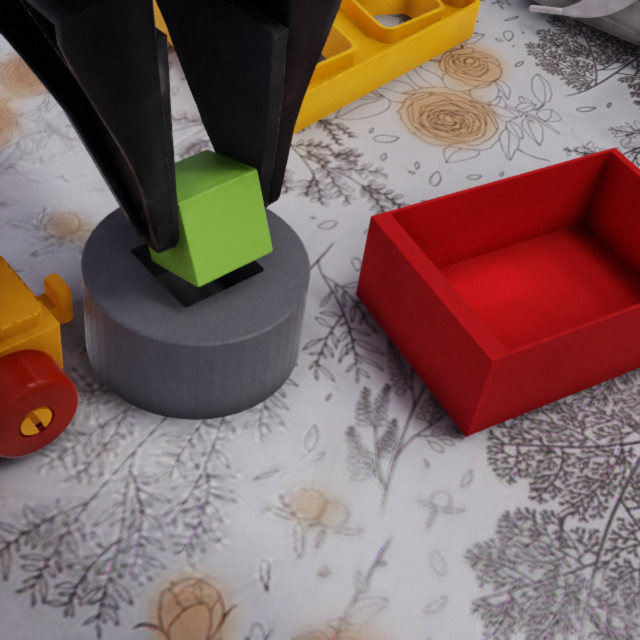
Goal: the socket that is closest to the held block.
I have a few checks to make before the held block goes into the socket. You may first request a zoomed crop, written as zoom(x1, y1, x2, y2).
zoom(60, 90, 380, 410)
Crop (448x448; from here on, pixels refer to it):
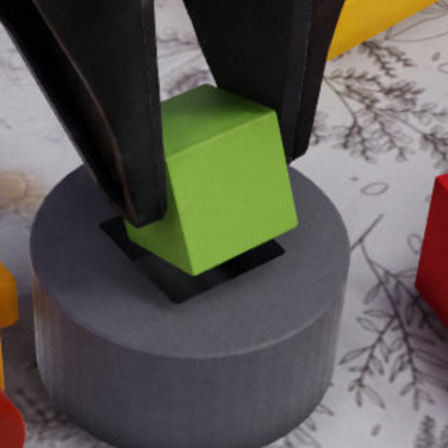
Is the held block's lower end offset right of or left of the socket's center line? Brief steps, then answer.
Lower end at [213, 233], socket at [192, 238]
Gap along the axis ≈ 5.8 mm
Pushed straight in, it lands at [211, 255]
Its miss has a component of 20.2 px right
Scale that way ≈ 5.01 px/mm
Offset = 20.2 / 5.01 = 4.0 mm
Answer: Right
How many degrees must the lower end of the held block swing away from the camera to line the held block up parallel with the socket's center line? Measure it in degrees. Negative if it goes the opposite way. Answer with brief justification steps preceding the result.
If it were straight, the held block would be seen about 47° from end-on
It's seen about 64° from end-on
Its tail end leans 64 - 47 = 17° away from the camera, so its lower end points toward the camera
Answer: 17
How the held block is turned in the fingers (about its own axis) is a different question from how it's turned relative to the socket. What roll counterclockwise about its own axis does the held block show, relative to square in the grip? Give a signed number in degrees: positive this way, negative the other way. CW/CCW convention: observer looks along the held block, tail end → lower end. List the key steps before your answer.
Across its lower end, its midline runs from [159, 259] to [264, 209]
Square in the fingers, that would run from [160, 259] to [263, 209]
So it's rolled about 1° clockwise
Answer: -1
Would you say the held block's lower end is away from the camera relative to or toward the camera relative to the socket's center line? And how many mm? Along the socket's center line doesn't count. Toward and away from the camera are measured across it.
Toward, 4.6 mm
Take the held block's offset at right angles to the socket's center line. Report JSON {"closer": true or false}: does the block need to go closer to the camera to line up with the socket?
{"closer": false}
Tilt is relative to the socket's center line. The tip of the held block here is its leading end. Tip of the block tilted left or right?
Right
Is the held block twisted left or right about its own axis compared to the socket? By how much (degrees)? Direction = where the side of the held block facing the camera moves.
Left, 1 deg
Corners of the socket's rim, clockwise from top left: [97, 224], [208, 177], [287, 252], [175, 305]
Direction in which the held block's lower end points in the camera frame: [0.15, 0.85, 0.51]
